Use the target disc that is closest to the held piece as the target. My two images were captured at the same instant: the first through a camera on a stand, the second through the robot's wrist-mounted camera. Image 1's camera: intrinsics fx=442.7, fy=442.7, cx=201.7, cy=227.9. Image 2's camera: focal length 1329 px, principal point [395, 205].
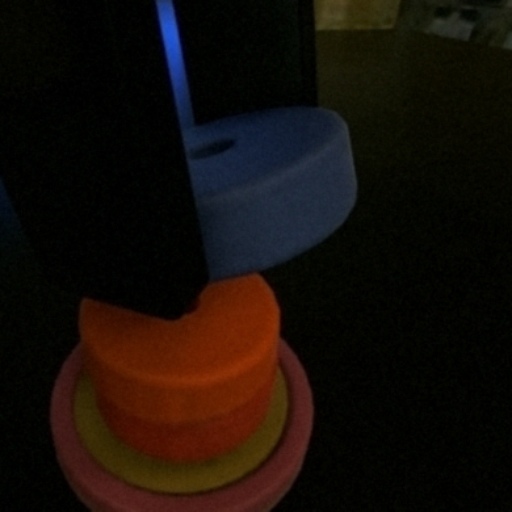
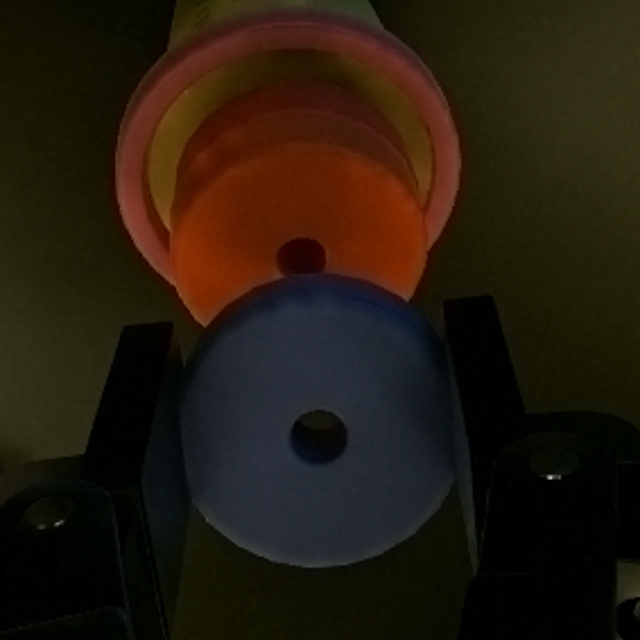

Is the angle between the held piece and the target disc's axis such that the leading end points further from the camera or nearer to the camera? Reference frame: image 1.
Nearer

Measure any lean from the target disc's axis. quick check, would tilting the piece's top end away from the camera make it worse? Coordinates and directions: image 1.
yes

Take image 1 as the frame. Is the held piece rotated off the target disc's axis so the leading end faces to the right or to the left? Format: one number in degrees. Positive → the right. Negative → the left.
19

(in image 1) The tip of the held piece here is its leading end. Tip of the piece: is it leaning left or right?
Right.

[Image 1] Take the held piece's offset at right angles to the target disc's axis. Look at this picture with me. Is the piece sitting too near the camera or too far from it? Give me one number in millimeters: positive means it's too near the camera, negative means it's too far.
+4.5 mm

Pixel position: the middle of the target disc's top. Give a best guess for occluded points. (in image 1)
[181, 300]

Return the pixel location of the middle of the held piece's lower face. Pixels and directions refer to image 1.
[230, 216]

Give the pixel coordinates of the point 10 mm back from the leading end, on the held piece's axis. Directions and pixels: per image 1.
[212, 155]

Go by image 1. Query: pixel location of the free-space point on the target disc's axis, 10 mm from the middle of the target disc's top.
[181, 256]

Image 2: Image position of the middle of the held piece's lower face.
[319, 403]

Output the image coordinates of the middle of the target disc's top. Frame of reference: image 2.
[302, 259]

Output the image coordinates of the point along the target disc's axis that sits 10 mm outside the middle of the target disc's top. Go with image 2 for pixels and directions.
[308, 301]

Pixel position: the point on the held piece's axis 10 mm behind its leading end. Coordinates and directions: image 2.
[318, 433]

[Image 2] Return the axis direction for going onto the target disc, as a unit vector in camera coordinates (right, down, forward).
[-0.15, -0.53, 0.83]

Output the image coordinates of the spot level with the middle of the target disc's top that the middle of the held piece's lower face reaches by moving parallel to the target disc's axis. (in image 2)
[305, 309]

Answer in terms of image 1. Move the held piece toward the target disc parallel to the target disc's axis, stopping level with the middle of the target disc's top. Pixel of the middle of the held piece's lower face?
[222, 319]
